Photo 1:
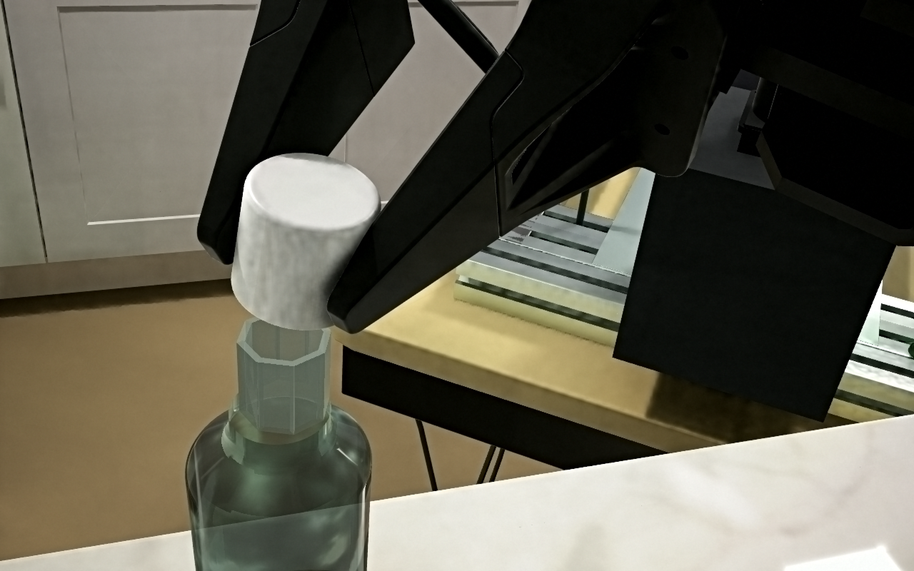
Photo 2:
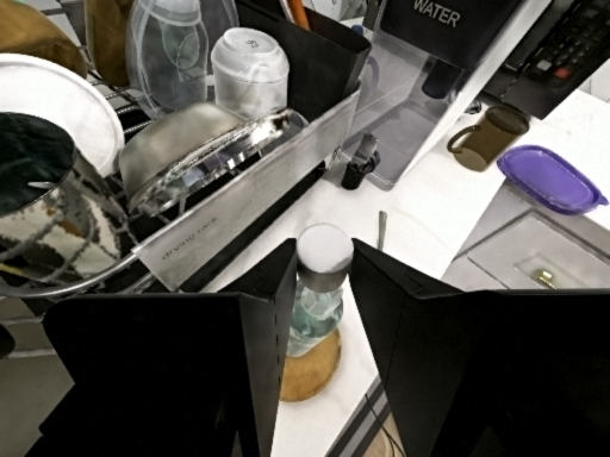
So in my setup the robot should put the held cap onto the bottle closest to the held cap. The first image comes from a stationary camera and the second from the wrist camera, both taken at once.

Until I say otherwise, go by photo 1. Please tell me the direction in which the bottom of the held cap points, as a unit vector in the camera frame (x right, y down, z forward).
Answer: [-0.23, 0.75, 0.62]

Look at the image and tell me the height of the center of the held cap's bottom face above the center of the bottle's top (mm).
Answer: 16.7

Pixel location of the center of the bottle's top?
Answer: (284, 336)

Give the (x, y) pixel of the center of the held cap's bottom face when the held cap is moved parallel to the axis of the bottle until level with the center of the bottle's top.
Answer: (297, 359)

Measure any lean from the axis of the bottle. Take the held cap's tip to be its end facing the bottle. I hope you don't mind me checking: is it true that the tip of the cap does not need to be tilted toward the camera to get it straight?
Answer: No

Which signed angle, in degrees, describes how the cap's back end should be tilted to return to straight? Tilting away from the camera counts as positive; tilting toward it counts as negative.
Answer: +6°

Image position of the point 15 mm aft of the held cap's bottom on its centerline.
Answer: (309, 219)

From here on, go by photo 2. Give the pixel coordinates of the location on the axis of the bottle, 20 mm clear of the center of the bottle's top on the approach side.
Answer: (337, 275)

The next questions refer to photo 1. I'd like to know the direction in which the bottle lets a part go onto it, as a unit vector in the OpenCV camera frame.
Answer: [-0.09, 0.82, 0.57]

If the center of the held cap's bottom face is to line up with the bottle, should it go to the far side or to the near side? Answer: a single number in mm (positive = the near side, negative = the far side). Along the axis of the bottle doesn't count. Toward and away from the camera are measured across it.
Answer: -7.0

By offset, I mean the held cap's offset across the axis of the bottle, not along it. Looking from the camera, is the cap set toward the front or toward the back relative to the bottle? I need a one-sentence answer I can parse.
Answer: It is set toward the front.

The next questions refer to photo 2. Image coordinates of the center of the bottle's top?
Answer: (326, 290)

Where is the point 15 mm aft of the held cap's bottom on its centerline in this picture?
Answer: (323, 253)

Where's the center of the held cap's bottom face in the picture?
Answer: (321, 268)

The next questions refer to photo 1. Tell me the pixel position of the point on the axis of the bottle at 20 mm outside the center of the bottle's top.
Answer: (283, 248)

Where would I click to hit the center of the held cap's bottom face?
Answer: (297, 286)

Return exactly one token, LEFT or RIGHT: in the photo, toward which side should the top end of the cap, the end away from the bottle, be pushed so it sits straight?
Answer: LEFT

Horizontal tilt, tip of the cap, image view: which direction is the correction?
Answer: Right

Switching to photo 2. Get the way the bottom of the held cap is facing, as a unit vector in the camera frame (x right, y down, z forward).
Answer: [0.00, 0.54, 0.84]

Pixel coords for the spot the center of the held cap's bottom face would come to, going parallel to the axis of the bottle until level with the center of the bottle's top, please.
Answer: (314, 281)

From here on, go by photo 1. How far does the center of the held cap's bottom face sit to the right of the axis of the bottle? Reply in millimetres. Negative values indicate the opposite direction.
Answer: 2.4

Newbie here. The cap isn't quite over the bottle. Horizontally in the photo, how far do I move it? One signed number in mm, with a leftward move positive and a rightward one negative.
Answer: +2.4 mm
